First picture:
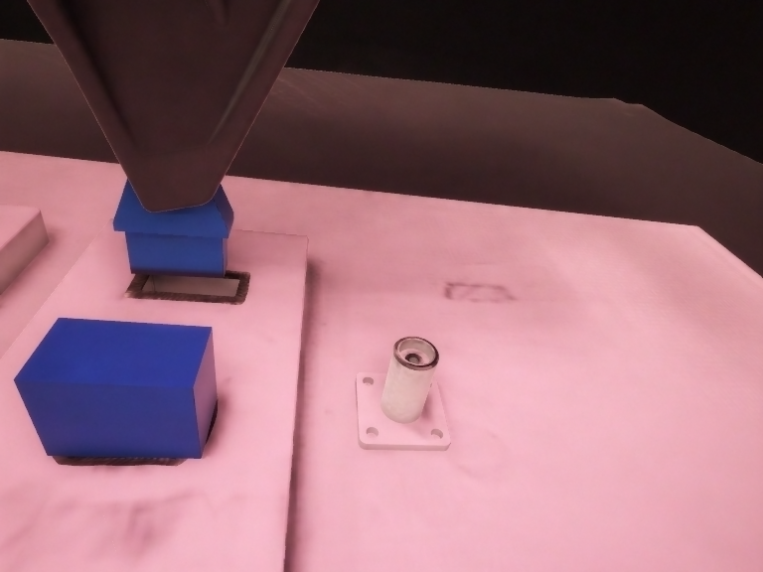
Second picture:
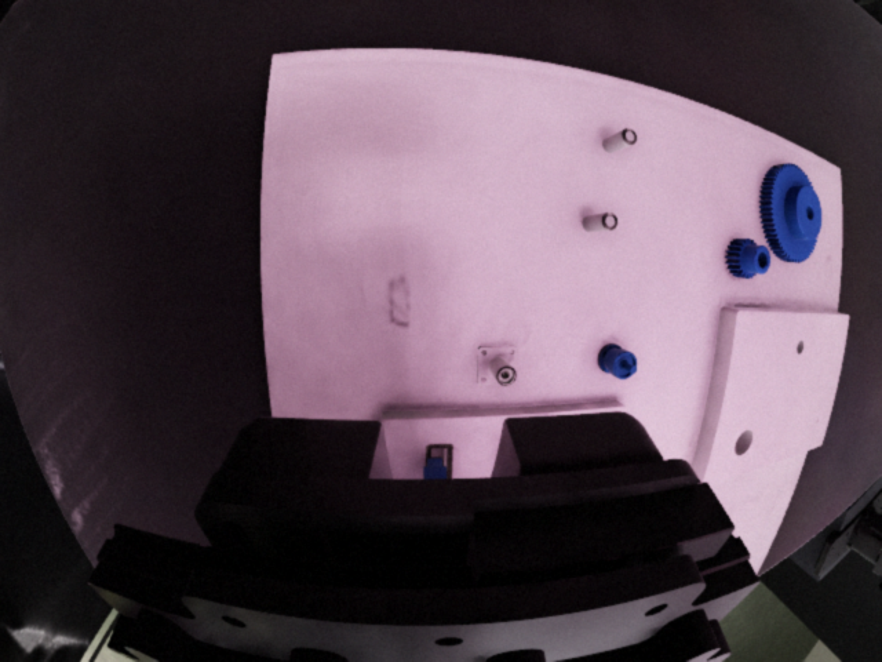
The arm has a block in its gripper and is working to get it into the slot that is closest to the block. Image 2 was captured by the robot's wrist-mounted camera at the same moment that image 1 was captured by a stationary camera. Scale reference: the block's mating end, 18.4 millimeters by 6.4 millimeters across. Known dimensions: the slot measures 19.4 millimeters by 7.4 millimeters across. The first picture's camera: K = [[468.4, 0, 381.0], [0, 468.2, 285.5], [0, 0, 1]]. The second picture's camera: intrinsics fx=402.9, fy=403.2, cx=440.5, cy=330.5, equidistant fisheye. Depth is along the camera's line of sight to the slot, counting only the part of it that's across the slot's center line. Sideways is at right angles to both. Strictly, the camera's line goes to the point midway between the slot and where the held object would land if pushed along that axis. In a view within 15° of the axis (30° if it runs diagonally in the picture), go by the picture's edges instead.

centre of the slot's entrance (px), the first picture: [192, 283]
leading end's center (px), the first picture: [181, 268]
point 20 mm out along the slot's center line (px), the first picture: [183, 200]
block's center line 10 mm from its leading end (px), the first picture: [177, 226]
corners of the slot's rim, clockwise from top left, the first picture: [150, 270], [240, 276], [235, 297], [139, 290]
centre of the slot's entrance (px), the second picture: [438, 467]
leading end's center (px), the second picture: [435, 474]
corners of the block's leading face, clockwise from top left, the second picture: [427, 457], [441, 456], [443, 491], [428, 492]
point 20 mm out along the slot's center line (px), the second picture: [444, 491]
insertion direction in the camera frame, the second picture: [-0.11, -0.19, 0.98]
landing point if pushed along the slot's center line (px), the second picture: [434, 472]
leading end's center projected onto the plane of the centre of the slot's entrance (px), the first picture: [182, 277]
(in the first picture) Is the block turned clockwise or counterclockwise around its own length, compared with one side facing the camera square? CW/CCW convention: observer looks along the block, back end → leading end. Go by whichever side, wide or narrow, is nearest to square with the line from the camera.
clockwise
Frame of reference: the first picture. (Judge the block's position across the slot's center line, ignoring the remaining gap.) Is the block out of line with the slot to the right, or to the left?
left
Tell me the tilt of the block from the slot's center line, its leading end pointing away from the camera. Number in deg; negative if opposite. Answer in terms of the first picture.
-4.7
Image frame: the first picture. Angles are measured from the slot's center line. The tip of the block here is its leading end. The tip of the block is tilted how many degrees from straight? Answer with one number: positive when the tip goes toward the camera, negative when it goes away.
+4.7°
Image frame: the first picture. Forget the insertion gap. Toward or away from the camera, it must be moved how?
Toward the camera
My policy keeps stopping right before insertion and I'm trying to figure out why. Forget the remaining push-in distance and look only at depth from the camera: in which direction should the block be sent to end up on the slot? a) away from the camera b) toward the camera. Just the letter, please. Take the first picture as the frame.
b
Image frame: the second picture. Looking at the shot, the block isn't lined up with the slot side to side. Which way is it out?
Left
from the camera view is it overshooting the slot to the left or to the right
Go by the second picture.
to the left
